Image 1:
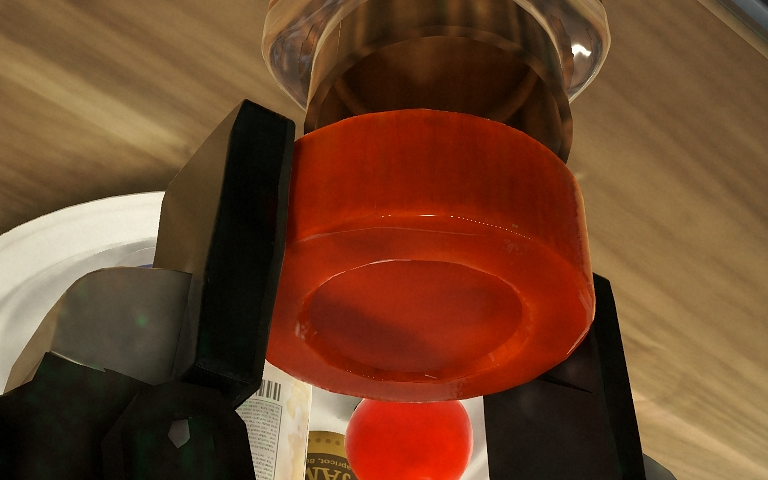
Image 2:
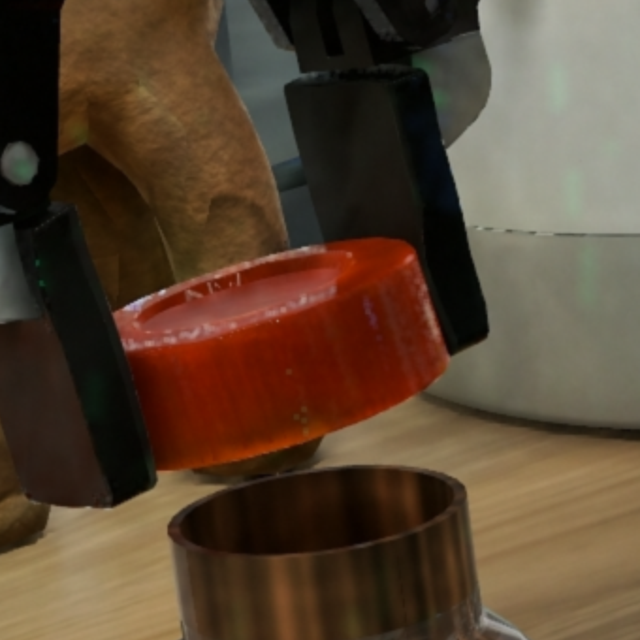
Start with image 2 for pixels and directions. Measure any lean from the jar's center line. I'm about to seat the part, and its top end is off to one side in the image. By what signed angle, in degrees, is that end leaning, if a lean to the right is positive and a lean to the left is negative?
-9°
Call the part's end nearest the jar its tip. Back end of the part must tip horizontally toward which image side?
Right
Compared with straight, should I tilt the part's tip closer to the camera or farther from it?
Farther from the camera.
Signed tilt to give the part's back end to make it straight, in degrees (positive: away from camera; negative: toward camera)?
-3°
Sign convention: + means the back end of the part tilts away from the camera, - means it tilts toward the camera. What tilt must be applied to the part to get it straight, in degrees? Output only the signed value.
-3
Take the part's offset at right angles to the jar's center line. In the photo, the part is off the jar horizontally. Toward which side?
The left side
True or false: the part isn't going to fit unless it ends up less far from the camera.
True
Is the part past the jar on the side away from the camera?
Yes
